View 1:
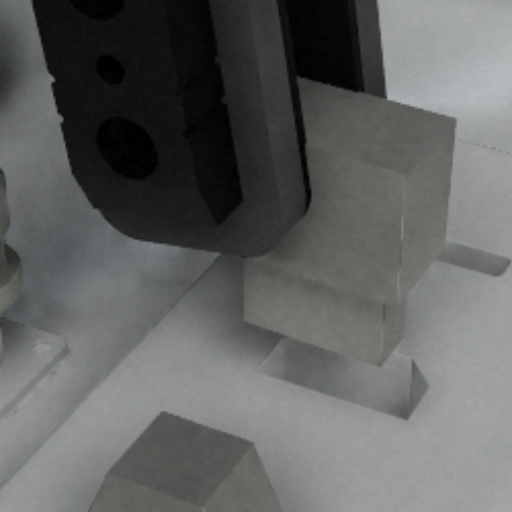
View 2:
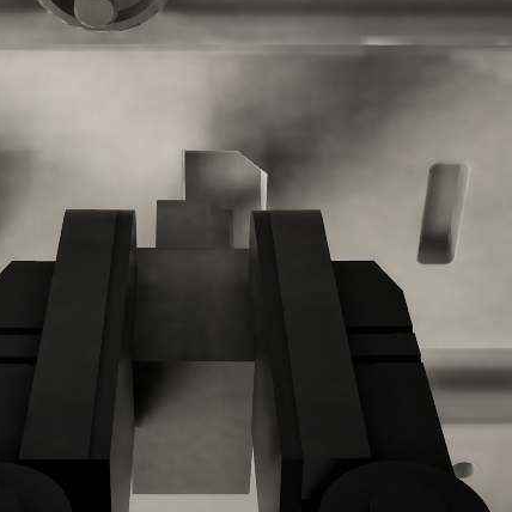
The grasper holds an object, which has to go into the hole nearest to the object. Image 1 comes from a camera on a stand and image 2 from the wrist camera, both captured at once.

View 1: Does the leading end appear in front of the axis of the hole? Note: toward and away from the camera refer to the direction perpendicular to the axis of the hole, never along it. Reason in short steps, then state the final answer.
View 1: leading end at [327, 323], hole at [349, 368]
View 2: leading end at [191, 253], hole at [224, 210]
Let g be the gap along the axis, d the offset away from view 1's camera, and s the offset to the right in view 1
s ≈ -2.6 mm
In view 1 it looks 4.8 mm out along the axis: 0.78 g + 0.63 d + 0.01 s = 4.8
In view 2 it looks -3.9 mm across the axis (right is positive): 0.92 d + 0.39 s = -3.9
Solving: g = 8.7 mm, d = -3.1 mm
=> Yes
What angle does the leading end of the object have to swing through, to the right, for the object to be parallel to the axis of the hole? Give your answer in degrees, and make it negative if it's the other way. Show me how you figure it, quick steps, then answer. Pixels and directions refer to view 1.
Leading end at [327, 323]
20 mm back along its center line: [334, 167]
If it were straight, that would be at [331, 168]
The difference has a component of 3.0 px to the right
At about 9.79 px/mm, that's 3.0 / 9.79 = 0.3 mm
Its rear end leans asin(0.3 / 20) = 1° that way, so its leading end points to the left
=> 1
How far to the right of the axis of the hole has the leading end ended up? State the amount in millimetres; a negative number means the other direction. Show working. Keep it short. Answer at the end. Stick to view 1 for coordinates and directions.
Leading end at [327, 323], hole at [349, 368]
Gap along the axis ≈ 8.8 mm
Pushed straight in, it lands at [326, 385]
Its miss has a component of 22.6 px to the left
Scale that way ≈ 8.83 px/mm
Offset = 22.6 / 8.83 = 2.6 mm
=> -2.6
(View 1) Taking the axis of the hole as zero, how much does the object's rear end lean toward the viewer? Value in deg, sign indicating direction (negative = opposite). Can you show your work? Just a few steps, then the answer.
Leading end at [327, 323]
20 mm back along its center line: [334, 167]
If it were straight, that would be at [331, 168]
The difference has a component of 0.3 px away from the viewer
At about 5.16 px/mm, that's 0.3 / 5.16 = 0.1 mm
Its rear end leans asin(0.1 / 20) = 0° that way
=> 0
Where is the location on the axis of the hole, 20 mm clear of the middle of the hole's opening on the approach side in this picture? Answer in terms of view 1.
[354, 223]
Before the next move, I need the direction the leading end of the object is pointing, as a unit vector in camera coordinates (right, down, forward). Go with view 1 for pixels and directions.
[-0.06, 0.83, 0.55]
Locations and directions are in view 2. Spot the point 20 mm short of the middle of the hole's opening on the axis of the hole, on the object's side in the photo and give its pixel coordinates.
[226, 329]
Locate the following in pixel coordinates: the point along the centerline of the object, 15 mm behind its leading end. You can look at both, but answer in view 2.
[192, 350]
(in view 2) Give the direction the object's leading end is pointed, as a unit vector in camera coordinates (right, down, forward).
[-0.02, -0.62, 0.79]
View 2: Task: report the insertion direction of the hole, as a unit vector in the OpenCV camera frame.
[-0.01, -0.61, 0.79]
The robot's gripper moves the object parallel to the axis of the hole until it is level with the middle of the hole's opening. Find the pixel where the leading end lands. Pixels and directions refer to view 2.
[192, 204]
